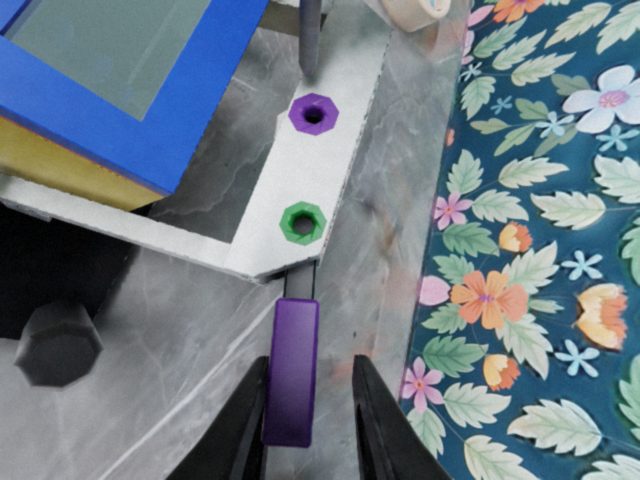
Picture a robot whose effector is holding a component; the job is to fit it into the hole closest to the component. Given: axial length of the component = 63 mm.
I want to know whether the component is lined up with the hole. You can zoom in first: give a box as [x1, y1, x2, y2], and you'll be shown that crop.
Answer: [200, 0, 380, 180]
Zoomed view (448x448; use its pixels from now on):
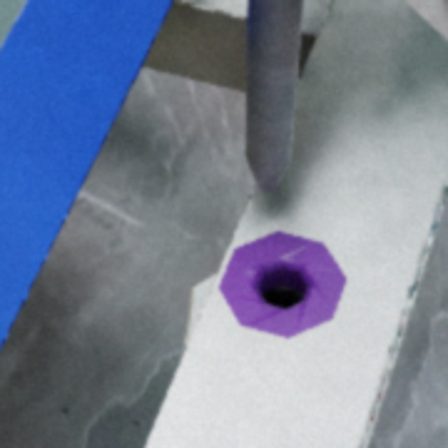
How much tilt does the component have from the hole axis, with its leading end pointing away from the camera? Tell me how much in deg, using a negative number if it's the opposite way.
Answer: -3.9
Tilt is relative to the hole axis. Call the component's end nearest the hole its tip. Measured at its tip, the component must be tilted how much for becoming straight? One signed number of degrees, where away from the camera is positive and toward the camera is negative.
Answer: +3.9°
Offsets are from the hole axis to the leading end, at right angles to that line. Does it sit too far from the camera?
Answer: Yes.
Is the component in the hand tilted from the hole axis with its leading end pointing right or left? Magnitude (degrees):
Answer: Left, 4.3°
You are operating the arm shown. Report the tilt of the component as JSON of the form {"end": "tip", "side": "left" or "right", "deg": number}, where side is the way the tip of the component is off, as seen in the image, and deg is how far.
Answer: {"end": "tip", "side": "left", "deg": 4.3}
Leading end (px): [266, 187]
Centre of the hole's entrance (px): [282, 283]
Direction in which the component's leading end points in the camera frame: [-0.08, 0.35, 0.93]
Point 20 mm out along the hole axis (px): [281, 163]
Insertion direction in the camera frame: [-0.01, 0.29, 0.96]
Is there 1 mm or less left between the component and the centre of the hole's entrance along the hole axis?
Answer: No
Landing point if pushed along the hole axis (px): [268, 228]
